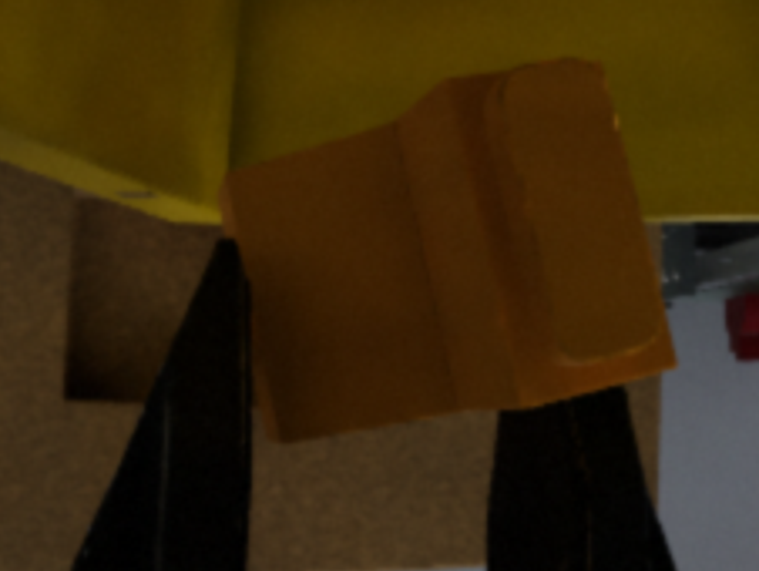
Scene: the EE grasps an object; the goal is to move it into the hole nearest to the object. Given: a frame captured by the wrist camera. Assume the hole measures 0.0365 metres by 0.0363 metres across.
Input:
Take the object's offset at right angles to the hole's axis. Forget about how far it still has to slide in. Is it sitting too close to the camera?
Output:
No

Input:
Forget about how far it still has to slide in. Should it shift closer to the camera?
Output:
Yes

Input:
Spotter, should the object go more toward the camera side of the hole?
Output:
Yes

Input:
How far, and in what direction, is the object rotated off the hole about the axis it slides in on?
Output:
13 degrees counterclockwise

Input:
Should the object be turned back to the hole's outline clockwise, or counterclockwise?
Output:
clockwise

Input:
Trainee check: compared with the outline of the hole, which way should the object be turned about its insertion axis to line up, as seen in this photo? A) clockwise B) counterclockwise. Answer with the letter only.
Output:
A

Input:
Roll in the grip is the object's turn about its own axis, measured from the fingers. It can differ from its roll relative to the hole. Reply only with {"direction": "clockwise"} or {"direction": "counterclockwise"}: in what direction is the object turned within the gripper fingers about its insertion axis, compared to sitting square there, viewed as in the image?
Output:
{"direction": "counterclockwise"}

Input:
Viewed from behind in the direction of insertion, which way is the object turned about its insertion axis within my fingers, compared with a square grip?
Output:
Anticlockwise

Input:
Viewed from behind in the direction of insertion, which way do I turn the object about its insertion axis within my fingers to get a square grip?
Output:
Clockwise

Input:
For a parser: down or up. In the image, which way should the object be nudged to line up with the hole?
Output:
up

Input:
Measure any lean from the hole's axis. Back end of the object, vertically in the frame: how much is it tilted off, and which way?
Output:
5°, up

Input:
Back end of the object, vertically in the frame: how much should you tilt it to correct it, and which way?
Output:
5°, down

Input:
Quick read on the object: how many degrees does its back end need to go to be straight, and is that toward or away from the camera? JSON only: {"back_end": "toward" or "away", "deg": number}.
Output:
{"back_end": "away", "deg": 13}

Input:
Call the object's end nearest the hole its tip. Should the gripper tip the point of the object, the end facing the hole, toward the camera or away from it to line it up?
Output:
Toward the camera
